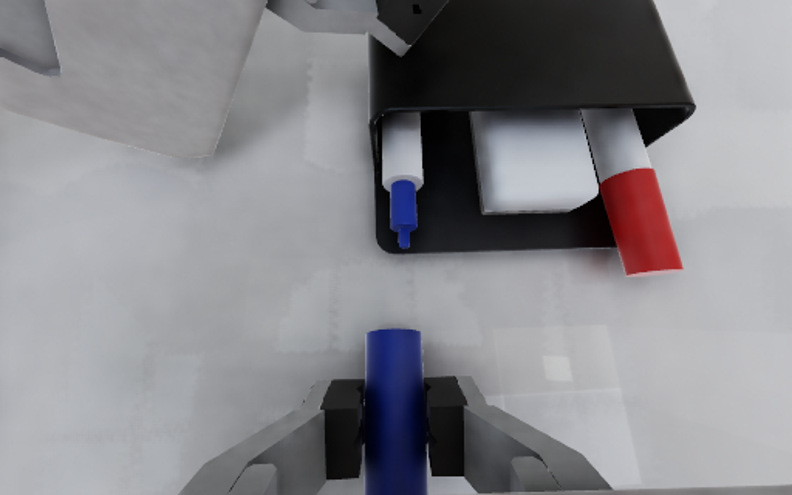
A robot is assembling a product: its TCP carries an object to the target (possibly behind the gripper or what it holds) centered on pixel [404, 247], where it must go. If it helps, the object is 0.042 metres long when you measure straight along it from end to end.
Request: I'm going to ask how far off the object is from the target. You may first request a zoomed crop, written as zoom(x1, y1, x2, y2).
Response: zoom(230, 195, 530, 495)
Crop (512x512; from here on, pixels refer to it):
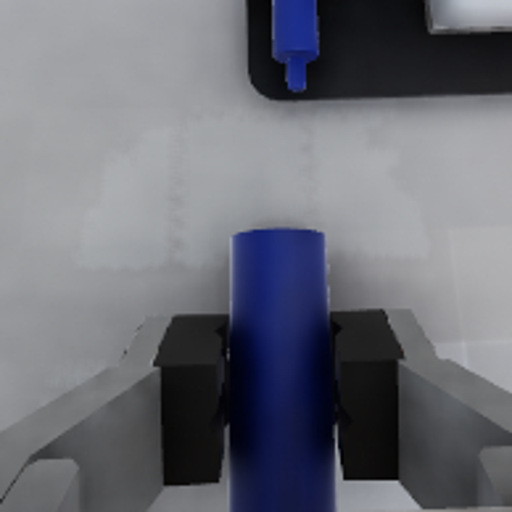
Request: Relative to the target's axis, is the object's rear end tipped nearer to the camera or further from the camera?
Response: nearer
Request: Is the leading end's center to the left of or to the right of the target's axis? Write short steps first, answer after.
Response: Leading end at (278, 237), target at (296, 89)
Gap along the axis ≈ 32.8 mm
Pushed straight on, it lands at (274, 79)
Its miss has a component of 22.1 px to the left
Scale that way ≈ 4.4 px/mm
Offset = 22.1 / 4.4 = 5.0 mm
Answer: left
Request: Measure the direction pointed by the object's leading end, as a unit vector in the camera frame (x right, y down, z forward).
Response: [-0.02, -0.88, 0.47]
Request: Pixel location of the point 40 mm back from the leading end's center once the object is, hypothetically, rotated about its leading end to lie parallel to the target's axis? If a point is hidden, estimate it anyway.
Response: (284, 476)
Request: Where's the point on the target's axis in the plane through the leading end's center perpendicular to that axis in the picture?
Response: (302, 234)
